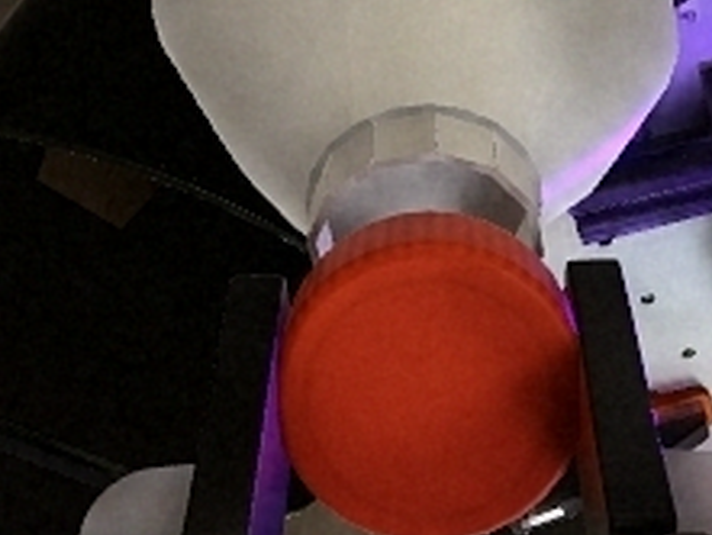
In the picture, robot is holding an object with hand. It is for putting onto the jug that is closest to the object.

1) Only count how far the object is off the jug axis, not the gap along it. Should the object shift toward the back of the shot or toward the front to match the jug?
Toward the front
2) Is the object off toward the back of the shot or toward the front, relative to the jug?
Toward the back
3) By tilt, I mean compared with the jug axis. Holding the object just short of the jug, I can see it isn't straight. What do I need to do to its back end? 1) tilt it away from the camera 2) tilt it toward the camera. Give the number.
1
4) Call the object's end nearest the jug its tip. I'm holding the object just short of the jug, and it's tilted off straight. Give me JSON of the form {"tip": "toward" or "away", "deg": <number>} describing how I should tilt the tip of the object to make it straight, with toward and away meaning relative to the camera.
{"tip": "toward", "deg": 19.6}
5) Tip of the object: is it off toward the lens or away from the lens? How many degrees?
Away from the lens, 19.6°
